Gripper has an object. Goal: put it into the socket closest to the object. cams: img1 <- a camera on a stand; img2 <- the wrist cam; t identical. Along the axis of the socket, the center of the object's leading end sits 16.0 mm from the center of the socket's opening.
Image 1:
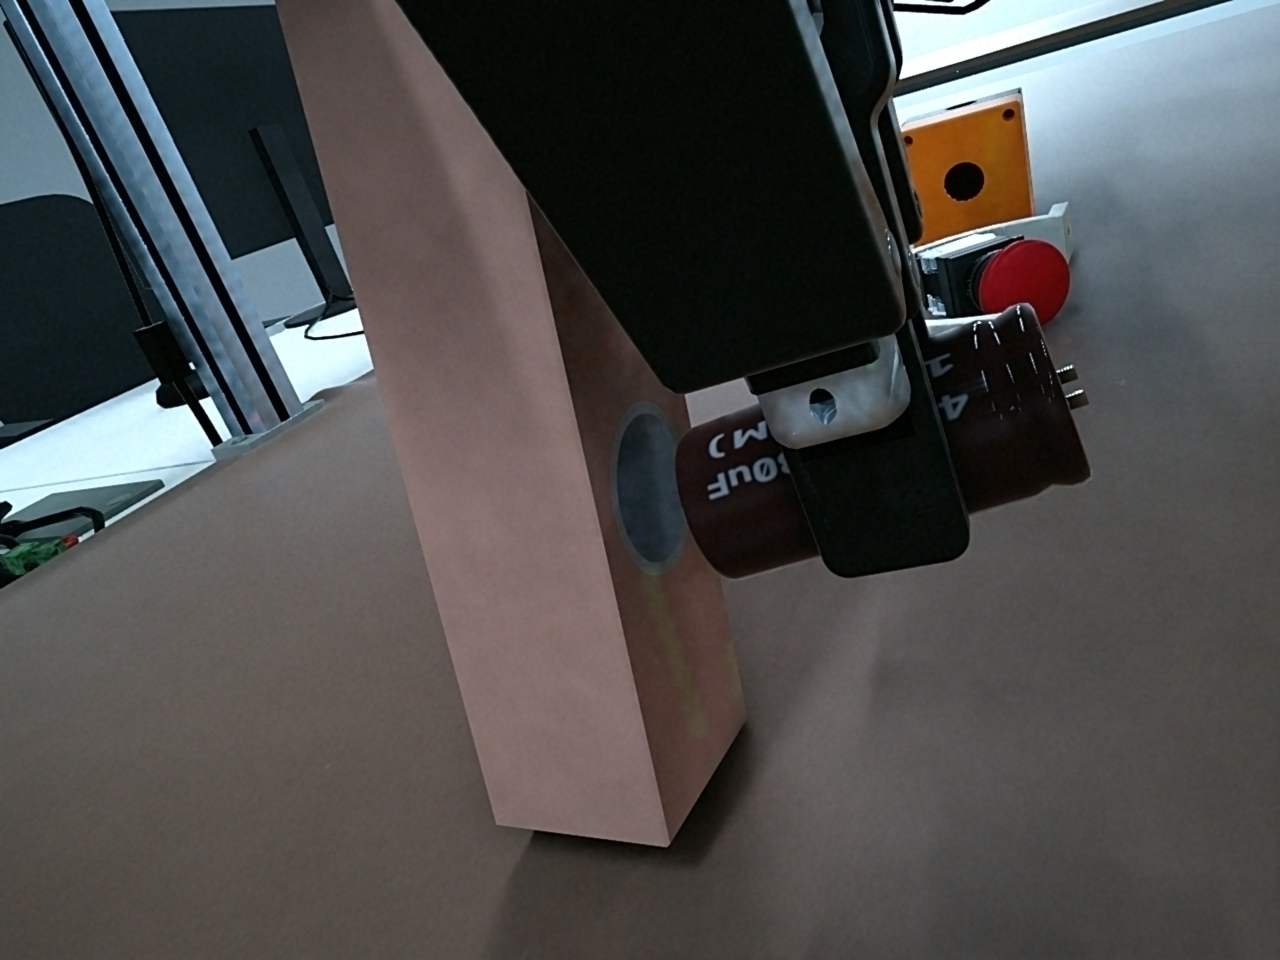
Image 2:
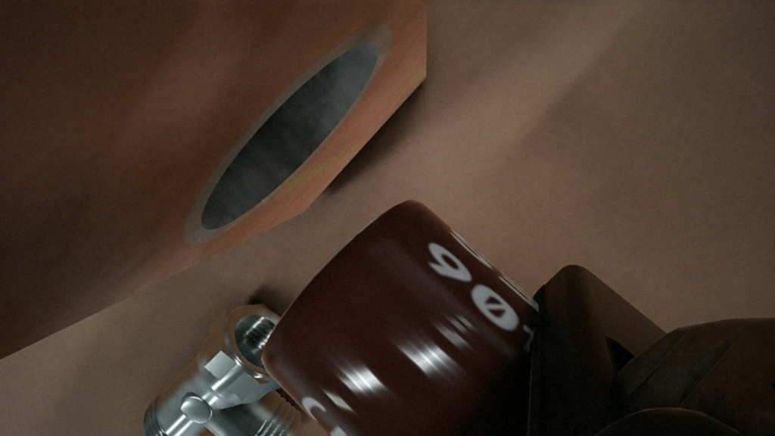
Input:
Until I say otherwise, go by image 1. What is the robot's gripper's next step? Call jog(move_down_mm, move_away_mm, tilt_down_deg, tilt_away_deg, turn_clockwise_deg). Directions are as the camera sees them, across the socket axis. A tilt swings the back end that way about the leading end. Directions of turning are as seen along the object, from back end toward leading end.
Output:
jog(-4.2, 8.7, 13, 0, 0)
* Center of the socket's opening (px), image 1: (653,487)
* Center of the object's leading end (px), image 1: (712,504)
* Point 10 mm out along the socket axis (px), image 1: (699,483)
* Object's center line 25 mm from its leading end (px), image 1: (842,462)
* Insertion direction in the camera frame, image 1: [-0.88, 0.08, 0.46]
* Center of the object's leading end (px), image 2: (341,278)
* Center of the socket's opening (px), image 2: (295,140)
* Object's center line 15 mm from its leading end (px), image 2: (426,359)
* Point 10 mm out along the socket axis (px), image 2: (354,196)
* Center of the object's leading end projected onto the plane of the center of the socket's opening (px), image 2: (251,195)
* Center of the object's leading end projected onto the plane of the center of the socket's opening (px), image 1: (635,510)
